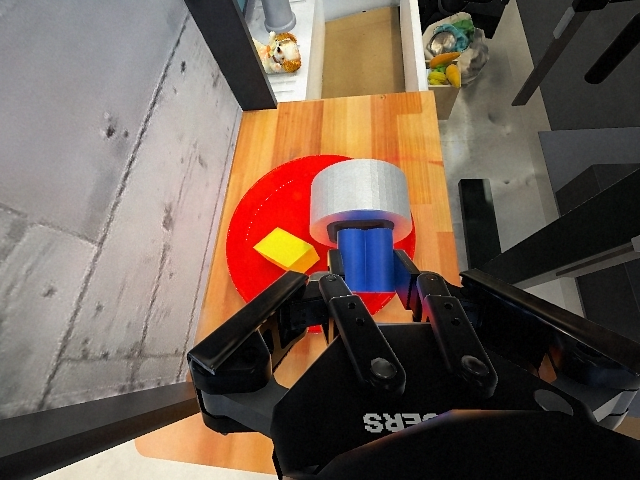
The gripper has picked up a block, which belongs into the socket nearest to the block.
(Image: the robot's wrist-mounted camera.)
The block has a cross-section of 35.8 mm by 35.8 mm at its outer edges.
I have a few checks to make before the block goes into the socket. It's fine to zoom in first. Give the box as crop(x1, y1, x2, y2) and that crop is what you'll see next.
crop(320, 190, 440, 310)
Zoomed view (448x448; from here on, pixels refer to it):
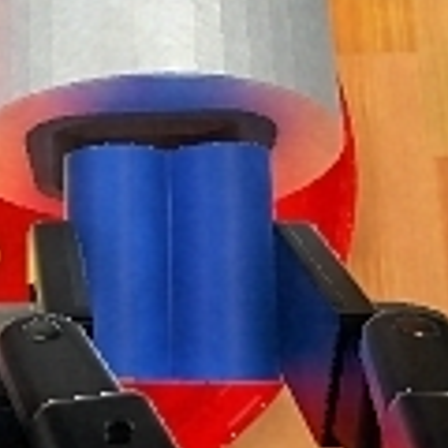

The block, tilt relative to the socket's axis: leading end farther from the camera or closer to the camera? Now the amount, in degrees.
9.4 deg closer

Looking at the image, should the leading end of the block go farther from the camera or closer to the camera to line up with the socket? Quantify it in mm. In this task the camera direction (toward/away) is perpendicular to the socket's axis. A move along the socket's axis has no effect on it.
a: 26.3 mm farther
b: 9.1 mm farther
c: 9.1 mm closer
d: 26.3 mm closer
b

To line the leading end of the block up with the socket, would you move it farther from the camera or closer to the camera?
Farther

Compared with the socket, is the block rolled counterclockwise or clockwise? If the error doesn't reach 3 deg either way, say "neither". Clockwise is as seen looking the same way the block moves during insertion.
neither

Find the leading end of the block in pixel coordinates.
(163, 166)

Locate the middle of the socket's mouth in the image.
(148, 162)

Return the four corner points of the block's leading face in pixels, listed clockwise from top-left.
(62, 144), (279, 141), (248, 185), (70, 187)

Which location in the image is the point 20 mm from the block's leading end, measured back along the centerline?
(166, 274)

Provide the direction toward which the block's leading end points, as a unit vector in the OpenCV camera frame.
[0.01, -0.98, 0.20]

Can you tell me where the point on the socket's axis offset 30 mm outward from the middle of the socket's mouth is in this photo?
(154, 312)

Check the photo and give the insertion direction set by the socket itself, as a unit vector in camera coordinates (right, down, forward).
[0.02, -0.93, 0.36]

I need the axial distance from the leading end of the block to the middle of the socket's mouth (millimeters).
4.7

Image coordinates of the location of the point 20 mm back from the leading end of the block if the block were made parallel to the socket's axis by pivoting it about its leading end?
(168, 270)

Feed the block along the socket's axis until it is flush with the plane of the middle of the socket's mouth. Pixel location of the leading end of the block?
(162, 143)
